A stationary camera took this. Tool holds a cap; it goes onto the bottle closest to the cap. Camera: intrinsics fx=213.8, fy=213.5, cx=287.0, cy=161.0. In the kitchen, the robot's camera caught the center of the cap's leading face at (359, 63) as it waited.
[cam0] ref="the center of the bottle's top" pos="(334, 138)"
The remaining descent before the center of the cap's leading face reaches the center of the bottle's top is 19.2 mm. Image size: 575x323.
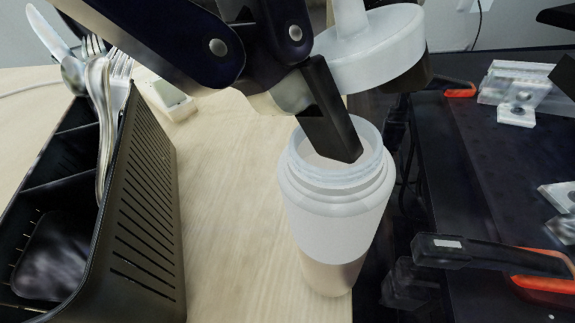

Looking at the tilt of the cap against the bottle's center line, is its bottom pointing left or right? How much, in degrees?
right, 16 deg

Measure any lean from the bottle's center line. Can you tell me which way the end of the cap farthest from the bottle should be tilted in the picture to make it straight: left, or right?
Right

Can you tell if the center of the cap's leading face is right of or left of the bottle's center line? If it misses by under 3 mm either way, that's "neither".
right

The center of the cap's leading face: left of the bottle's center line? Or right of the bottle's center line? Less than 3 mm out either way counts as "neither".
right

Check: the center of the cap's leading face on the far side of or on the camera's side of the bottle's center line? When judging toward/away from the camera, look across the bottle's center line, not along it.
far side

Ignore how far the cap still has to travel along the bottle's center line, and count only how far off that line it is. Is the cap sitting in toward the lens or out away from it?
out
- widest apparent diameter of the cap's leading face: 125 px
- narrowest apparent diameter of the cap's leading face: 47 px
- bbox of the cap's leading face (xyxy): [307, 34, 425, 96]
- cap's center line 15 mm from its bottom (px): (350, 17)
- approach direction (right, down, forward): [0.13, 0.68, 0.73]
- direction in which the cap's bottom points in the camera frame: [0.40, 0.67, 0.62]
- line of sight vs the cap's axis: 67 deg
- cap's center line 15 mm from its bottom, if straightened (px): (364, 14)
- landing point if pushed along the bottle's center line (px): (354, 109)
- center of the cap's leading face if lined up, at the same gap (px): (335, 91)
